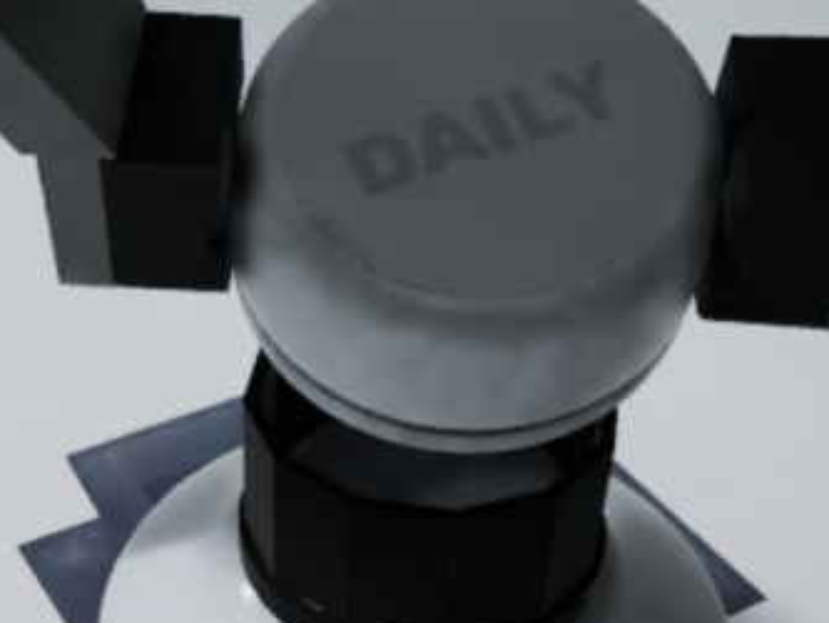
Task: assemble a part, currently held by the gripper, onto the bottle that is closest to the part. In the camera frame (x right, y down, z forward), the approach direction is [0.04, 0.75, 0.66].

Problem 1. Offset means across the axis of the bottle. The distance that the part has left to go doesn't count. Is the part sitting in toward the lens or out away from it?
out

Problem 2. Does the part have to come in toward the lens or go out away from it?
in

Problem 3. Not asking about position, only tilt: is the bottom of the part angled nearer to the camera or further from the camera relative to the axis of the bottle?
further

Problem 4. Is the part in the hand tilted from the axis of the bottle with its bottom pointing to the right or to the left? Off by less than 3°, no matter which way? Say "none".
none

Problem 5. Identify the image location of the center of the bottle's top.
[430, 391]

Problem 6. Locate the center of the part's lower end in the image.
[458, 252]

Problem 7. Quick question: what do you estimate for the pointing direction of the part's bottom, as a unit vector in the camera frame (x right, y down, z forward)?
[0.07, 0.43, 0.90]

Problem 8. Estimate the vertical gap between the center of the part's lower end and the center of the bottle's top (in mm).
12.4

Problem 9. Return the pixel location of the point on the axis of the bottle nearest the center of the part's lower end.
[440, 280]

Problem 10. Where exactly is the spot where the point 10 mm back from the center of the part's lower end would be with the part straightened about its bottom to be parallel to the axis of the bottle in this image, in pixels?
[467, 153]

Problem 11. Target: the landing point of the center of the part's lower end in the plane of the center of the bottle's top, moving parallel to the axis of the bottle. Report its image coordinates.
[448, 362]
